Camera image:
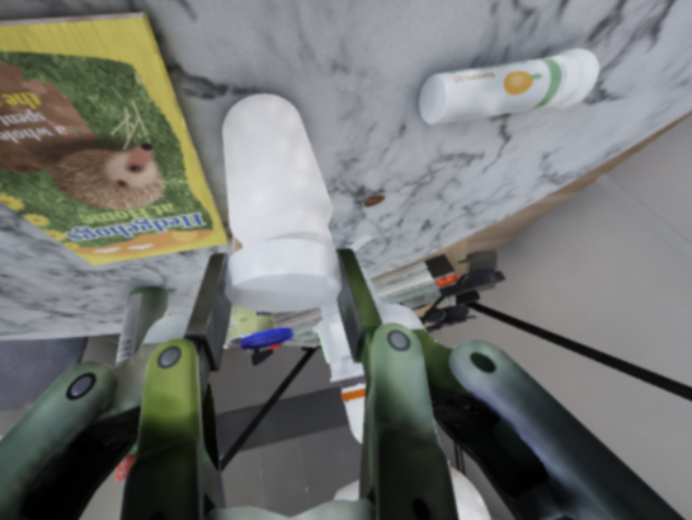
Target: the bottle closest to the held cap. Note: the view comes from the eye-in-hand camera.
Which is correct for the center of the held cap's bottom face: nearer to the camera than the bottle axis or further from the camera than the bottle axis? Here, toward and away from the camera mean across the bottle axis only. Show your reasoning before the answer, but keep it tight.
Leading end at x=283, y=266, bottle at x=289, y=256
Gap along the axis ≈ 6.1 mm
Pushed straight on, it lands at x=281, y=253
Its miss has a component of 4.6 px nearer to the camera
Scale that way ≈ 1.0 px/mm
Offset = 4.6 / 1.0 = 4.6 mm
Answer: Nearer

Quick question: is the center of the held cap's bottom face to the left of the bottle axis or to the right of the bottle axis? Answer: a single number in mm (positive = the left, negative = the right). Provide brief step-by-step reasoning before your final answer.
Leading end at x=283, y=266, bottle at x=289, y=256
Gap along the axis ≈ 6.1 mm
Pushed straight on, it lands at x=281, y=253
Its miss has a component of 7.9 px to the left
Scale that way ≈ 2.24 px/mm
Offset = 7.9 / 2.24 = 3.5 mm
Answer: 3.5

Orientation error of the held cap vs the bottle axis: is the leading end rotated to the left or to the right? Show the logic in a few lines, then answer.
Leading end at x=283, y=266
10 mm back along its center line: x=284, y=289
If it were straight, that would be at x=288, y=288
The difference has a component of 3.4 px to the left
At about 2.47 px/mm, that's 3.4 / 2.47 = 1.4 mm
Its rear end leans asin(1.4 / 10) = 8° that way, so its leading end points to the right
Answer: Right

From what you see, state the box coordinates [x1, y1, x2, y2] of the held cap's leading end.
[227, 238, 339, 286]

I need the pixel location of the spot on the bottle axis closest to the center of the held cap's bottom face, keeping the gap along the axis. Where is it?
x=292, y=268
